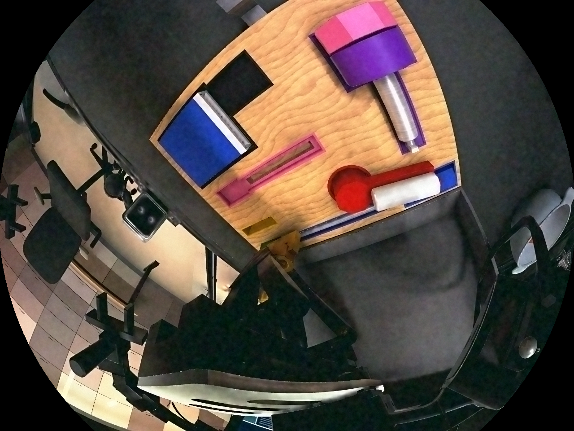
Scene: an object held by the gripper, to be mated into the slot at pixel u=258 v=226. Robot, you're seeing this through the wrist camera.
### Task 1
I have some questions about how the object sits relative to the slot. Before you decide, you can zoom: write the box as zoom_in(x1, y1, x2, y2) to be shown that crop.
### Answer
zoom_in(200, 180, 360, 340)
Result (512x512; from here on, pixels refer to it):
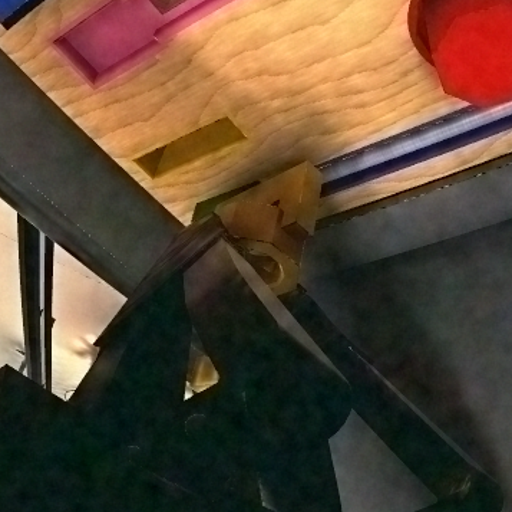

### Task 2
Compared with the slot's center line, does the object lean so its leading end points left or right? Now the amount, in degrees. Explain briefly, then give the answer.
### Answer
Leading end at [267, 190]
20 mm back along its center line: [253, 245]
If it were straight, that would be at [255, 246]
The difference has a component of 1.4 px left
At about 3.76 px/mm, that's 1.4 / 3.76 = 0.4 mm
Its tail end leans asin(0.4 / 20) = 1° that way, so its leading end points right
Answer: Right, 1 degree

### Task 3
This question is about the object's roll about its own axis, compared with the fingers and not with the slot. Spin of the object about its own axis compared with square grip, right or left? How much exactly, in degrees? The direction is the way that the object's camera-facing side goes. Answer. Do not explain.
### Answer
Left, 5 degrees

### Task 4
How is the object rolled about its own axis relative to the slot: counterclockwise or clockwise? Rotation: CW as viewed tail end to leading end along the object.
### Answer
Counterclockwise

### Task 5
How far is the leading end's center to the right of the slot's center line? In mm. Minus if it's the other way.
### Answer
25.8

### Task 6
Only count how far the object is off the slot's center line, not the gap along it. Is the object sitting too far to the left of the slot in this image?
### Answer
No

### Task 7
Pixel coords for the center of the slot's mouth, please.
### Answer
[187, 150]

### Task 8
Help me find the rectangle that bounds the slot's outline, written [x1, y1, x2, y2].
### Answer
[133, 117, 247, 179]

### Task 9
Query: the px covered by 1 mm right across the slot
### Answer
3.3

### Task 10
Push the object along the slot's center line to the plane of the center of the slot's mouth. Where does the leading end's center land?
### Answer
[273, 166]

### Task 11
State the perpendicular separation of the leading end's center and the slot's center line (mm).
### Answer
26.1 mm
